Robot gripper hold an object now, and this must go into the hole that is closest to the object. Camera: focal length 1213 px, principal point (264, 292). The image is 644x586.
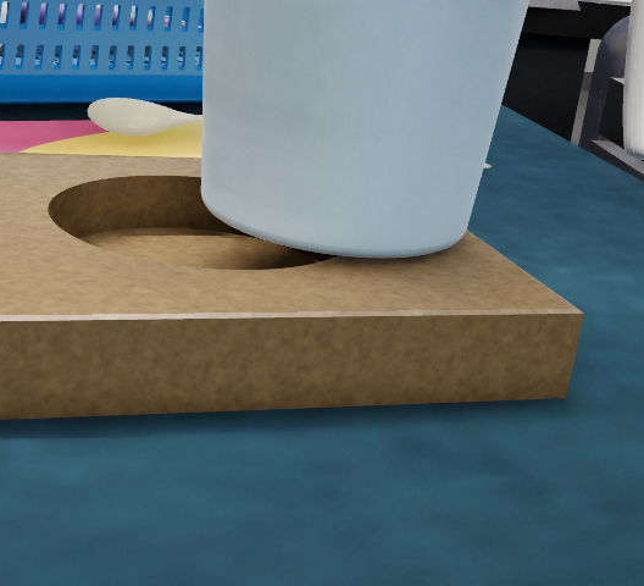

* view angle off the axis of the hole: 73.1°
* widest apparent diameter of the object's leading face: 263 px
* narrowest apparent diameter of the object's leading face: 76 px
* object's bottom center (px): (332, 215)
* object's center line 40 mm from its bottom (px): (356, 47)
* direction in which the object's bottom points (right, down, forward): [-0.12, 0.93, 0.35]
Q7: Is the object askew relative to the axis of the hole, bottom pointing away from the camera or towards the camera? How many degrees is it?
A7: away, 0.6°
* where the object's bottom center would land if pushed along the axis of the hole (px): (331, 220)
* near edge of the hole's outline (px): (188, 266)
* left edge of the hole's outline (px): (51, 200)
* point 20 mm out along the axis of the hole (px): (211, 132)
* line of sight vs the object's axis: 73.4°
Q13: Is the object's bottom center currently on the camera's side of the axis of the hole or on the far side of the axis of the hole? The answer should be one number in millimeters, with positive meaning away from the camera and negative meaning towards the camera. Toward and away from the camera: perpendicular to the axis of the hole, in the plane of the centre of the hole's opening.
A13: 9
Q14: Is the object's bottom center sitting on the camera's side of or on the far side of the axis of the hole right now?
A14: far side
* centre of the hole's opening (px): (203, 217)
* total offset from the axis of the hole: 31 mm
